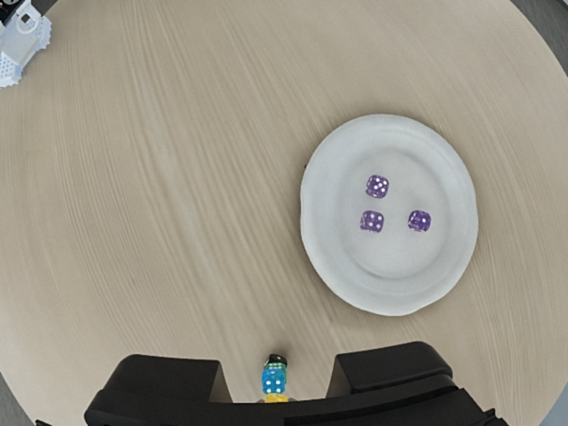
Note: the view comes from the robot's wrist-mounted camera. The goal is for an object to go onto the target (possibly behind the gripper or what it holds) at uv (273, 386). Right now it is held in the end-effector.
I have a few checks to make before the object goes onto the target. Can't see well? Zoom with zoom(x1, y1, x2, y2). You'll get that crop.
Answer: zoom(230, 326, 330, 426)
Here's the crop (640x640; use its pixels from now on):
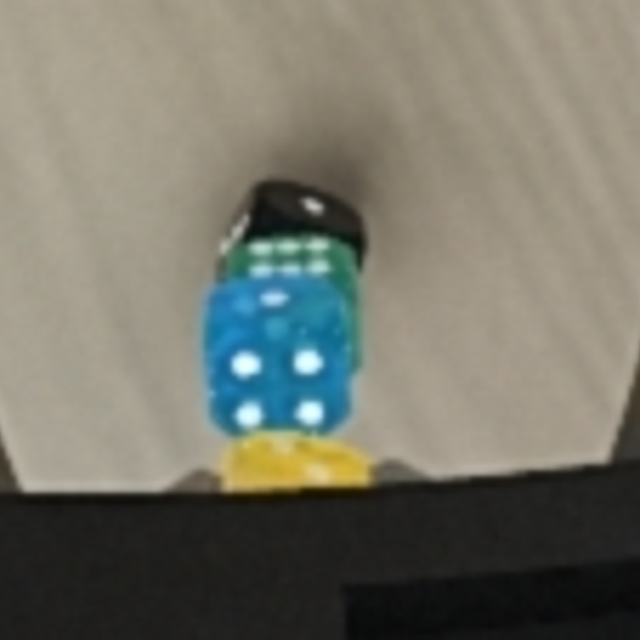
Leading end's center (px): [288, 491]
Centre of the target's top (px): [278, 389]
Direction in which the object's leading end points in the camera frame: [-0.06, 0.11, 0.99]
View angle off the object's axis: 32.8°
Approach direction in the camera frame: [-0.06, 0.12, 0.99]
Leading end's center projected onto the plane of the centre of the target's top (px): [283, 410]

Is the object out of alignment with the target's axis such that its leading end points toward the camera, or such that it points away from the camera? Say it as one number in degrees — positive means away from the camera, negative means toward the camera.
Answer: -0.5

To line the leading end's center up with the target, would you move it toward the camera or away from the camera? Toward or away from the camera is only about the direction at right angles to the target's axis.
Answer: Toward

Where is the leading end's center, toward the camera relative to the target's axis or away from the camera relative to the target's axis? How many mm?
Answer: Away, 3 mm
